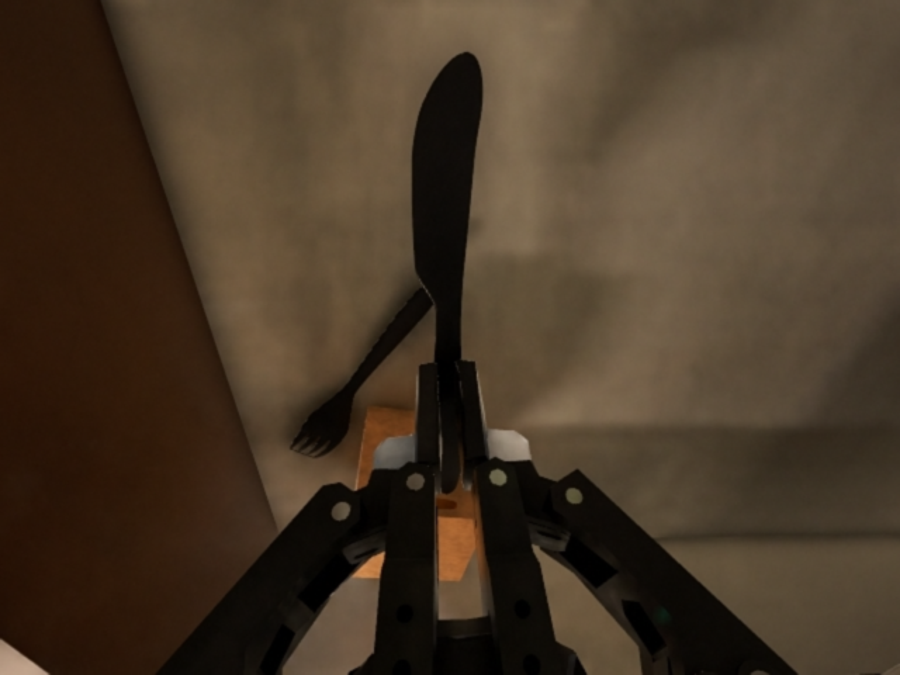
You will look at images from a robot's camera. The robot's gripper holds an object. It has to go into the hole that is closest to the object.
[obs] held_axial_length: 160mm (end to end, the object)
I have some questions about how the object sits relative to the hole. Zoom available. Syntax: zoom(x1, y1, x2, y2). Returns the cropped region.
zoom(360, 420, 510, 570)
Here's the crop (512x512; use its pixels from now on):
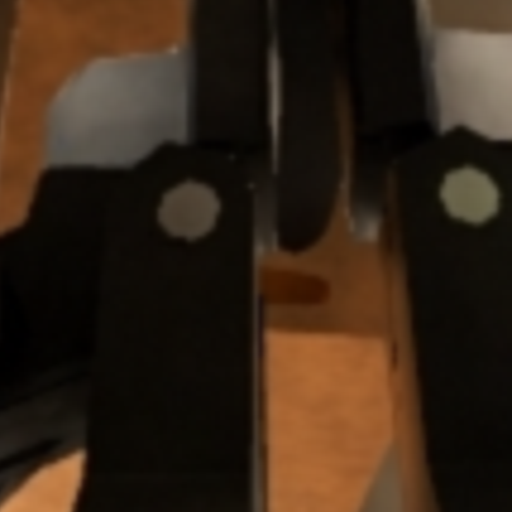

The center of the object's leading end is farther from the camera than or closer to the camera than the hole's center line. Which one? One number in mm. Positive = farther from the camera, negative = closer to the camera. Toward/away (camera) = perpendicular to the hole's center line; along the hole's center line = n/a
+4.1

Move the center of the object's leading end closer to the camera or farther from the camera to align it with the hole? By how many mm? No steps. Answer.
Closer, 4.1 mm

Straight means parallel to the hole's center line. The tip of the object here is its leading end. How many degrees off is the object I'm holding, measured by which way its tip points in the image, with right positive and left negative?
12°

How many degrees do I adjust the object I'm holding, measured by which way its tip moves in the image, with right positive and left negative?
-12°

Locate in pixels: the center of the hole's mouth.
(272, 285)

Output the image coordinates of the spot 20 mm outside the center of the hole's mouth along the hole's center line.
(307, 186)

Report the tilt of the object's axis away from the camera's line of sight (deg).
36°

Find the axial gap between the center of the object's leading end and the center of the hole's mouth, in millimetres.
3.6 mm

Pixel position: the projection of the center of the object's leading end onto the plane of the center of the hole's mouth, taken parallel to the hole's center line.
(289, 263)
